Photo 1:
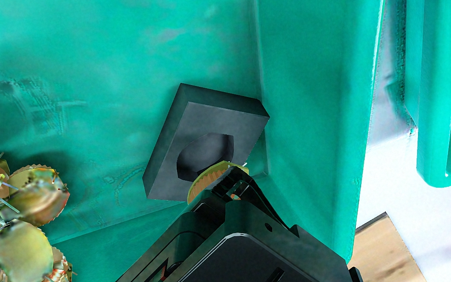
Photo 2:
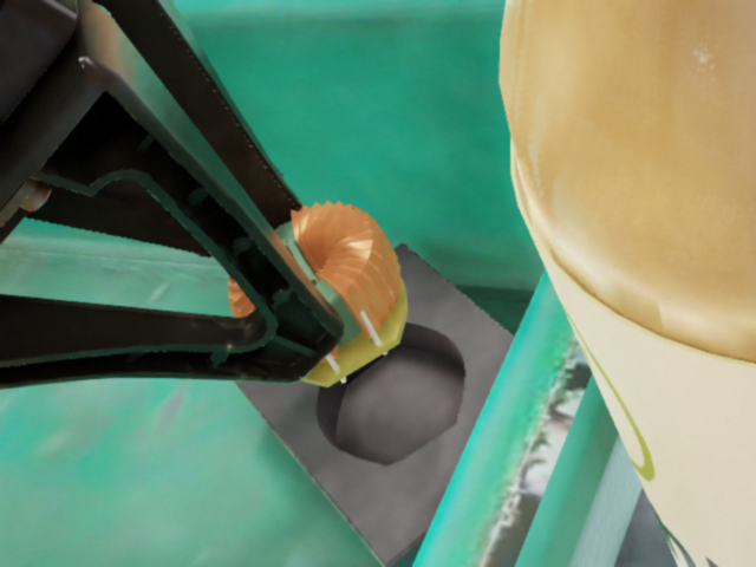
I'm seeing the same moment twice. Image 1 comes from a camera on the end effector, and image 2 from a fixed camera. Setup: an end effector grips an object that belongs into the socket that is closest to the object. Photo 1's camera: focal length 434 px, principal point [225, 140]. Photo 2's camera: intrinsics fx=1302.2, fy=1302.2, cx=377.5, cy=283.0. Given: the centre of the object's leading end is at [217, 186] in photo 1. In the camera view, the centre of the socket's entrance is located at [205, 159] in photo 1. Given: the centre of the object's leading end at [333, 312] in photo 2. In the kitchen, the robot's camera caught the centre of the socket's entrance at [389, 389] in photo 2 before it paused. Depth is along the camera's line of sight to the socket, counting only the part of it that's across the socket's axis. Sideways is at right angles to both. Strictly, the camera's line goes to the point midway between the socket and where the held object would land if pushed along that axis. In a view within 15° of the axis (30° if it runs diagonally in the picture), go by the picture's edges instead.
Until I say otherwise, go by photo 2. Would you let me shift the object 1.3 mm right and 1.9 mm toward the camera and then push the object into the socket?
Yes. It's already straight, so go ahead.
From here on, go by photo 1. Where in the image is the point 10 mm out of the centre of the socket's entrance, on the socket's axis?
[210, 171]
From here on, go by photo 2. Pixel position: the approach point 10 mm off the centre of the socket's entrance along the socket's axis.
[369, 357]
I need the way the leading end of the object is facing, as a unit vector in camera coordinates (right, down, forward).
[0.38, 0.64, 0.66]
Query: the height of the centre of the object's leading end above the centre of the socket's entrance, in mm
23.0 mm
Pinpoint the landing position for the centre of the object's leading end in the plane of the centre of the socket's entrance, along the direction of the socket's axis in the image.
[380, 386]
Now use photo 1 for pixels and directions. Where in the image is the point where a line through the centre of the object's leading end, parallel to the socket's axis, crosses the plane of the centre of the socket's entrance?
[205, 155]
